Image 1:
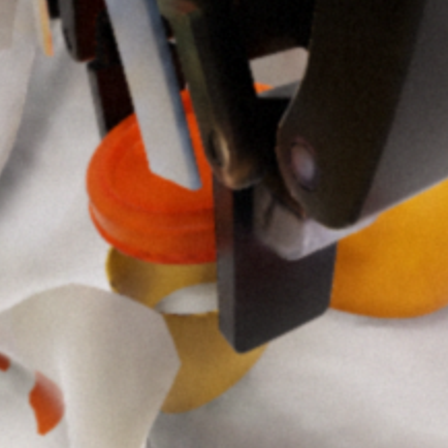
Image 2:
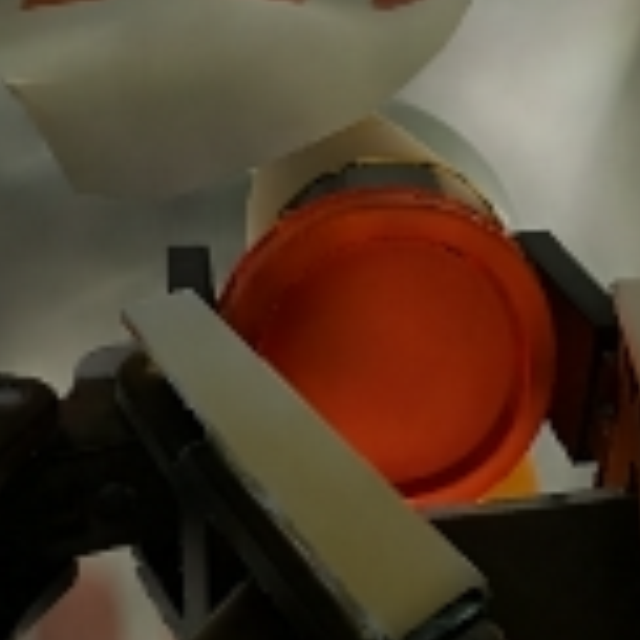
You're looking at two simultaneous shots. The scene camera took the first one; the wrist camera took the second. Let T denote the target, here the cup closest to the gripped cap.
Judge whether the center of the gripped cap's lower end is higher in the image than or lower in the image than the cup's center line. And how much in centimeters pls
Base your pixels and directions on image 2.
lower, 0.26 cm

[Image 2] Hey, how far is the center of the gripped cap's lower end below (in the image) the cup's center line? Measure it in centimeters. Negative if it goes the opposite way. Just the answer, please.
0.26

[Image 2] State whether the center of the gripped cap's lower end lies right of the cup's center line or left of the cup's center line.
left

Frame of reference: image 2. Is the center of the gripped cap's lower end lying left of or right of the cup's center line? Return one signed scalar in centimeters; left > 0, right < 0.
0.65

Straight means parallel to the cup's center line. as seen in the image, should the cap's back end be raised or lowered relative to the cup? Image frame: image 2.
it should be lowered.

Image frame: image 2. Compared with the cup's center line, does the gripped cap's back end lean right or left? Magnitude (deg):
left, 2°

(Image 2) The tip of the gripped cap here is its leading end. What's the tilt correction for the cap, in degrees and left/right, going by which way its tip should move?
2° left
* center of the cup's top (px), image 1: (197, 247)
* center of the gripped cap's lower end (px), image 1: (208, 174)
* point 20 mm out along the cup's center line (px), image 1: (184, 175)
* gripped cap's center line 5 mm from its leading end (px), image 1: (202, 154)
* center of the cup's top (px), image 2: (386, 286)
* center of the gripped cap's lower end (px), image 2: (382, 359)
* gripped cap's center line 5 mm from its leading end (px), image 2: (390, 370)
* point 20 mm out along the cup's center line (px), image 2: (421, 334)
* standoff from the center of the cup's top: 2.23 cm
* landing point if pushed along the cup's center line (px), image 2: (348, 302)
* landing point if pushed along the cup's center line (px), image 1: (219, 257)
